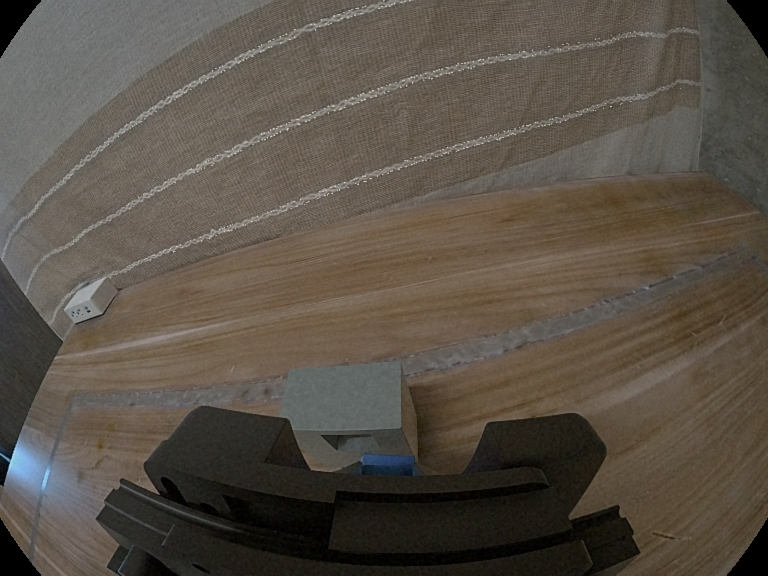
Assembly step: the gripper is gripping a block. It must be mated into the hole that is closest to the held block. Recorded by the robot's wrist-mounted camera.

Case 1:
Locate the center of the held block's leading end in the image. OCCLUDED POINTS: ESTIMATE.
(385, 460)

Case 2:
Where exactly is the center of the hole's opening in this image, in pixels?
(352, 443)

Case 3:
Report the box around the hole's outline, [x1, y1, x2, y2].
[319, 434, 382, 450]

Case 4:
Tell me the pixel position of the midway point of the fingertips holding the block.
(385, 468)

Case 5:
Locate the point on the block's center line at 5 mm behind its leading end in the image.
(385, 469)

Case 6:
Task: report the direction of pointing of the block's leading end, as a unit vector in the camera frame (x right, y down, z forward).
[0.03, -0.70, 0.72]

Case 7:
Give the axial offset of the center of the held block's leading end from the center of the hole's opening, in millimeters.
9 mm

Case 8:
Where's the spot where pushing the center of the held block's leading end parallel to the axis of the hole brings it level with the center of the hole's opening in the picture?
(385, 444)

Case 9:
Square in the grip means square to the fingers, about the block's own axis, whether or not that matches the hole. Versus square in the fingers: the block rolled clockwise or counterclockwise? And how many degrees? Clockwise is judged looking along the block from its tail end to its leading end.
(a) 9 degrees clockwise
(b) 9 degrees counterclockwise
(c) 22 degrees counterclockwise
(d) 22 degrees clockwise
a

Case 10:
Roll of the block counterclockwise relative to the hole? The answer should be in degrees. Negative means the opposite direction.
-20

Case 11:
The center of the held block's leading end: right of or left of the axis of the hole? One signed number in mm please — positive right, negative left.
+18

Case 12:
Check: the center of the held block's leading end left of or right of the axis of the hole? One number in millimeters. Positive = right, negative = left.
+18
